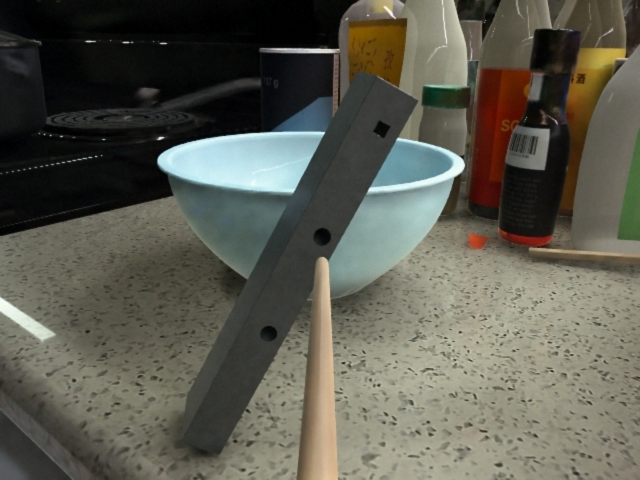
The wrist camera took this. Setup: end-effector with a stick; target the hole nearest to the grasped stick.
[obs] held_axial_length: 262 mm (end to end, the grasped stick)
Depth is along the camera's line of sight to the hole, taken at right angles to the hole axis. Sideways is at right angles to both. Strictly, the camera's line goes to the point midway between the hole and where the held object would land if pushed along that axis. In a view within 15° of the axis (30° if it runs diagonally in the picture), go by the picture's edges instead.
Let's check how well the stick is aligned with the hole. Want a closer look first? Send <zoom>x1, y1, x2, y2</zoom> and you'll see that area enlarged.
<zoom>260, 210, 370, 320</zoom>
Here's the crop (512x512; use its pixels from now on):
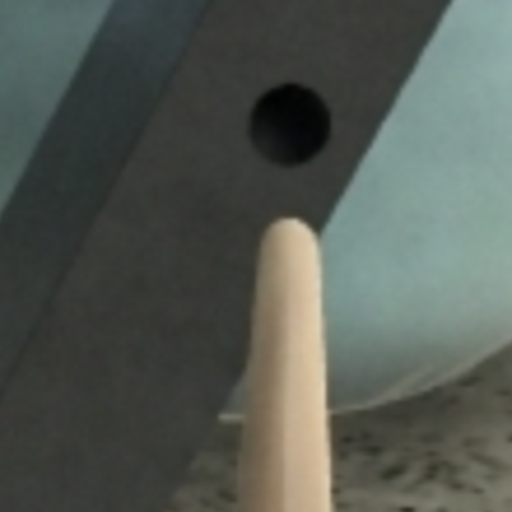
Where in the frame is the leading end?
[289, 236]
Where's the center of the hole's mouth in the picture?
[289, 125]
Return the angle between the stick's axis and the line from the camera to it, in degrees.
21.6
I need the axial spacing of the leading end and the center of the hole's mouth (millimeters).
23.6
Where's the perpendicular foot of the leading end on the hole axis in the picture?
[343, 248]
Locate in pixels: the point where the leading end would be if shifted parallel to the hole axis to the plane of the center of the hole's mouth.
[241, 114]
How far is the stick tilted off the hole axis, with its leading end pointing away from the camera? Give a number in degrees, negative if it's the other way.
3.5
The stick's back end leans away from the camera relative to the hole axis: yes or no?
no
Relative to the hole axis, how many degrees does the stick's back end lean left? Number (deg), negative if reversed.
8.0
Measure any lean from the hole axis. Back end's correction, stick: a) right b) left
a
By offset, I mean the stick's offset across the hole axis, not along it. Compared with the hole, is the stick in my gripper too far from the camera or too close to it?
It's too close to the camera.
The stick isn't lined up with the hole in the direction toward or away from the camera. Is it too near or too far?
Too near
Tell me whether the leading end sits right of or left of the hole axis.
left
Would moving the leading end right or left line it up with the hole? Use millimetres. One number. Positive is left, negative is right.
-2.9
